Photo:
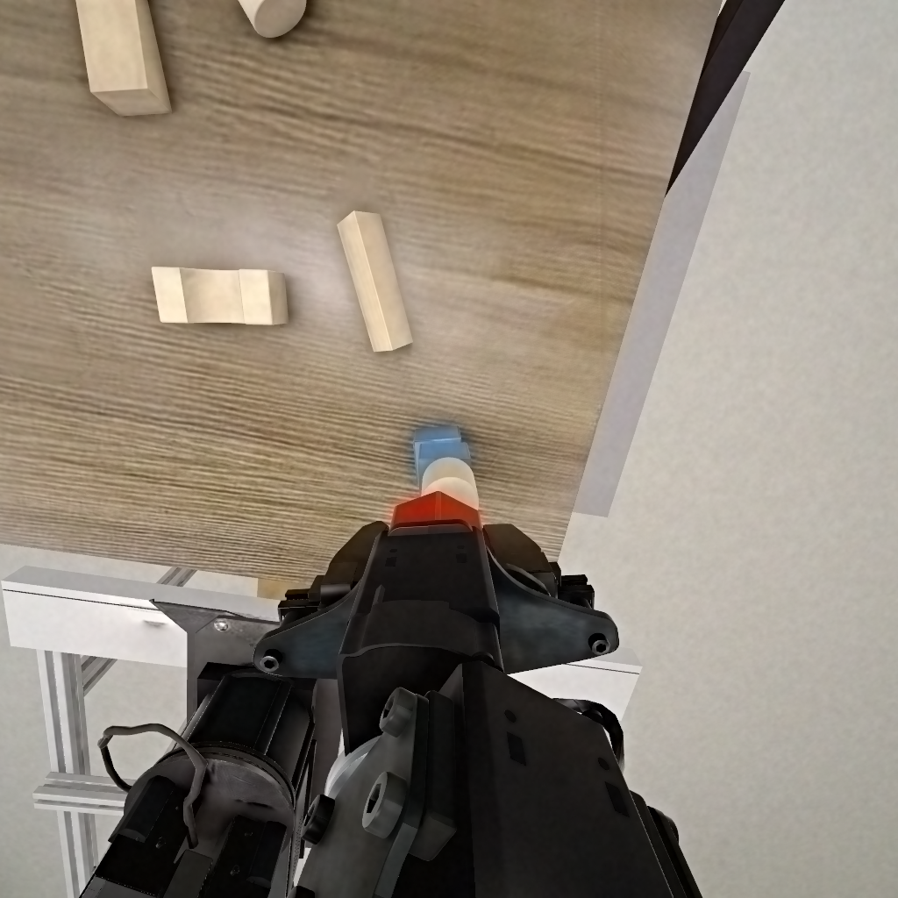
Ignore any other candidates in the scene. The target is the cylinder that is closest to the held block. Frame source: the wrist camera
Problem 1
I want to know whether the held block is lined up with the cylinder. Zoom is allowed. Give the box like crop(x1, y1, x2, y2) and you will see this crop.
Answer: crop(350, 440, 520, 610)
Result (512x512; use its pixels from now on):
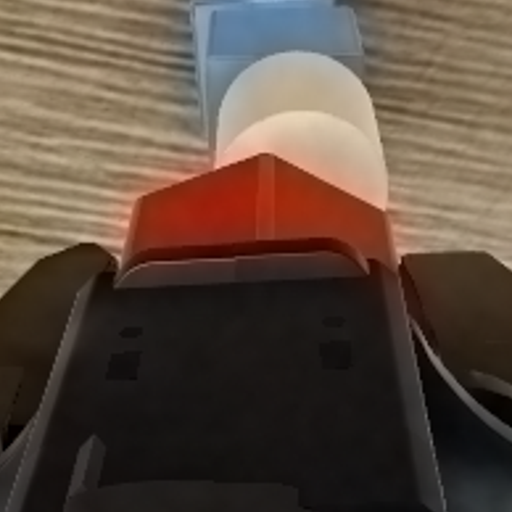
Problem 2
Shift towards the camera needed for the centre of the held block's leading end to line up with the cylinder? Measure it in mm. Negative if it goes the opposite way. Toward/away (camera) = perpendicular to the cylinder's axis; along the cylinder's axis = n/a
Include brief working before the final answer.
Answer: Leading end at (268, 269), cylinder at (301, 193)
Gap along the axis ≈ 16.7 mm
Pushed straight on, it lands at (268, 220)
Its miss has a component of 25.2 px away from the camera
Scale that way ≈ 5.55 px/mm
Offset = 25.2 / 5.55 = 4.5 mm
Answer: 4.5
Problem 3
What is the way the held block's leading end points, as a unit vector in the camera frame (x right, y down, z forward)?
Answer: [-0.02, -0.32, 0.95]
